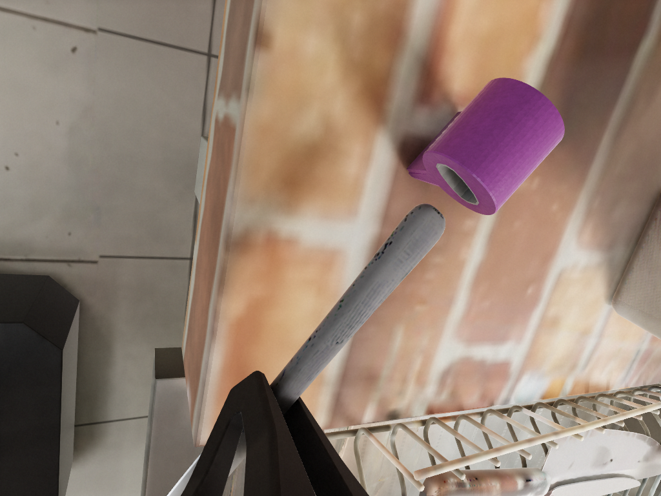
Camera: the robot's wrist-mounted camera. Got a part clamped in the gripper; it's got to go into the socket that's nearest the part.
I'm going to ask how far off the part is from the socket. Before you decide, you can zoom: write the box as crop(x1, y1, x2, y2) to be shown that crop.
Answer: crop(320, 130, 510, 320)
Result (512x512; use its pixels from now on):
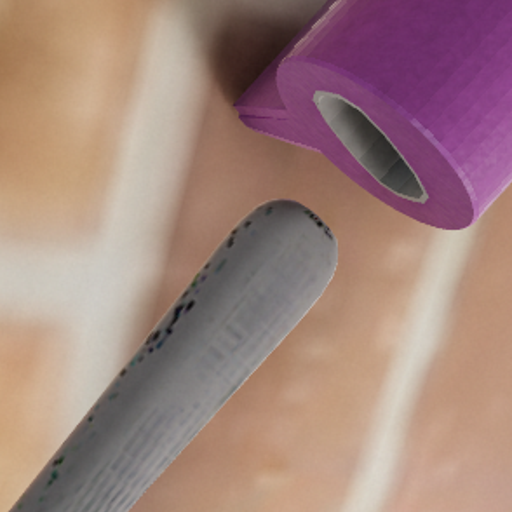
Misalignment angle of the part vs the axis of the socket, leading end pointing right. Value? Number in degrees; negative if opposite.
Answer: -2
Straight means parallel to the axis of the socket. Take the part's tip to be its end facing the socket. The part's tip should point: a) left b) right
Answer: b
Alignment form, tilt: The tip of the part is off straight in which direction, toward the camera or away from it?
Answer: The tip is off straight by 2° toward the camera.
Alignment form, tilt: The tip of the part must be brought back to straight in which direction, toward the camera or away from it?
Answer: The tip must be brought back 2° away from the camera.
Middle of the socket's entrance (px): [370, 148]
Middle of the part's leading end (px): [314, 218]
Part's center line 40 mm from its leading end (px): [113, 456]
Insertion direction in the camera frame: [0.67, -0.74, 0.00]
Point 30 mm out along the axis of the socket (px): [213, 321]
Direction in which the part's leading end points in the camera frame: [0.64, -0.77, -0.03]
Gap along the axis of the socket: 11.4 mm
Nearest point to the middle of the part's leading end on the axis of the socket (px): [310, 214]
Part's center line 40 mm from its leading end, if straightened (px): [105, 449]
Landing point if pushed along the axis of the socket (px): [374, 151]
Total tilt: 3°
